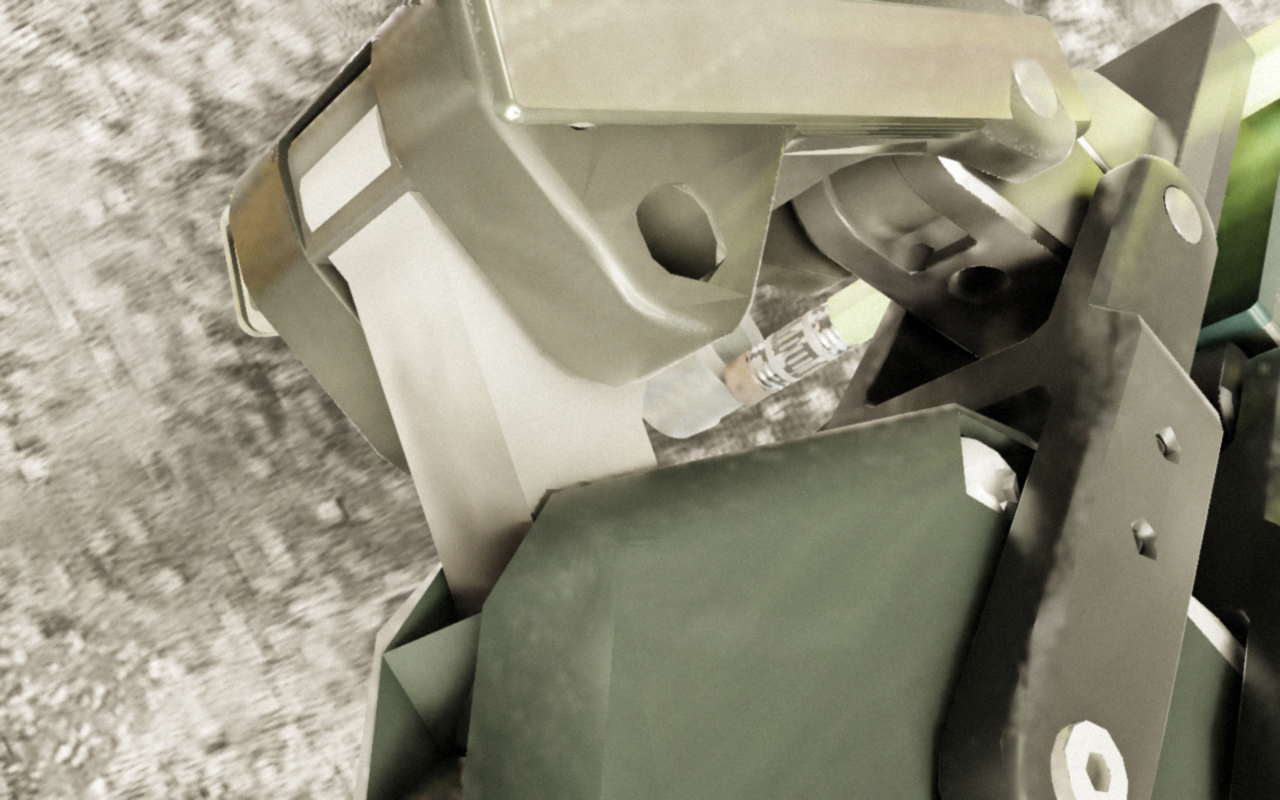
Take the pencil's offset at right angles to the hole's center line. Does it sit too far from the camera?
No.

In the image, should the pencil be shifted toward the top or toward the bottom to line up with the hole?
Toward the top

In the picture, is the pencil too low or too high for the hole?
It's too low in the picture.

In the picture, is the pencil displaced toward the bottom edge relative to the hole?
Yes
